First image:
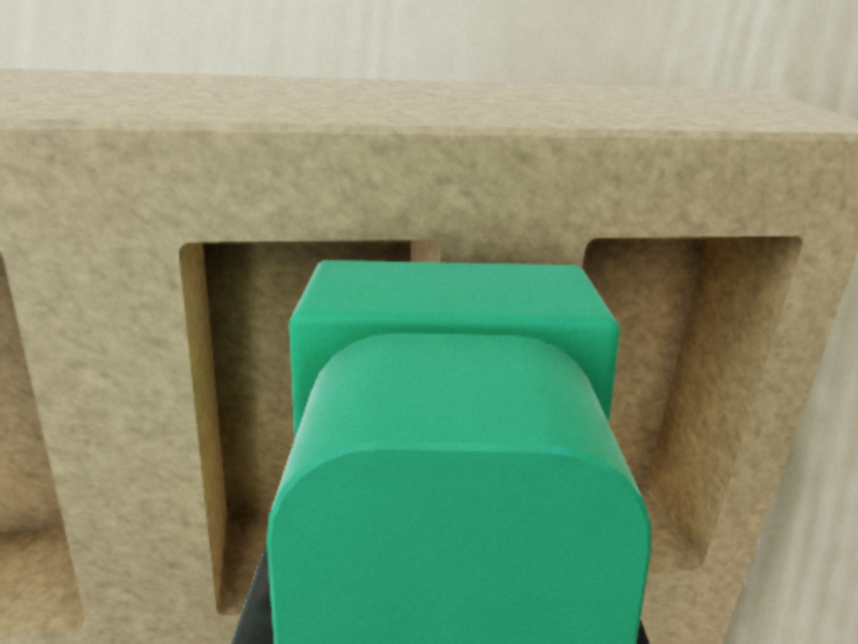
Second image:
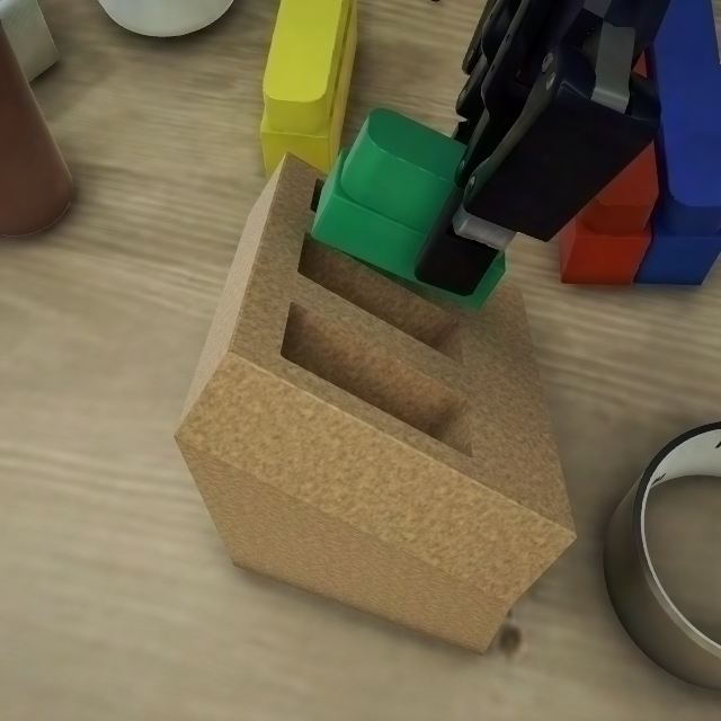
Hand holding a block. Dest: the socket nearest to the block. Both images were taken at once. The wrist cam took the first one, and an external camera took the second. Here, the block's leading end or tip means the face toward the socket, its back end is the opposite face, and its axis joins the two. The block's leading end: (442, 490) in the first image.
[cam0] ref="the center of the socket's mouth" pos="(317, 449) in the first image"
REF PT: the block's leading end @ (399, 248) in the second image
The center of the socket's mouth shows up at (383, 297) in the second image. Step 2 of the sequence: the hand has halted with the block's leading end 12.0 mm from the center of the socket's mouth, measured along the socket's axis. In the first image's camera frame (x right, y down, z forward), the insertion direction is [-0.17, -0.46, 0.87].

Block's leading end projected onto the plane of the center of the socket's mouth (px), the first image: (427, 436)
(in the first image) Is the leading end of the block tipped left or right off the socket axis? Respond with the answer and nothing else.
Right
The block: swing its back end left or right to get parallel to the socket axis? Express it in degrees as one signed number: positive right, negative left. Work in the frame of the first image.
9
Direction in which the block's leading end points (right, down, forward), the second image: [-0.41, 0.66, 0.63]
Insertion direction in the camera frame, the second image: [-0.52, 0.72, 0.45]
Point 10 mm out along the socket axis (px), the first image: (320, 495)
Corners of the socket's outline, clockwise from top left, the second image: (305, 231), (458, 318), (463, 365), (296, 272)
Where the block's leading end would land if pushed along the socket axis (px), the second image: (381, 274)
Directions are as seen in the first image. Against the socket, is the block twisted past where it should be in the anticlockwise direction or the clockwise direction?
anticlockwise
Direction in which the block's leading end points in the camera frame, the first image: [0.01, -0.36, 0.93]
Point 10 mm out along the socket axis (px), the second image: (399, 274)
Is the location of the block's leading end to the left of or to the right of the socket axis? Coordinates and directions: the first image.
Right
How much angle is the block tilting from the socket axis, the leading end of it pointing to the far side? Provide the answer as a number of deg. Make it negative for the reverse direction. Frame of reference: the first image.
8
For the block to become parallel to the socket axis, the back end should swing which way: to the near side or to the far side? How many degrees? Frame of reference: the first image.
Far side, 8°
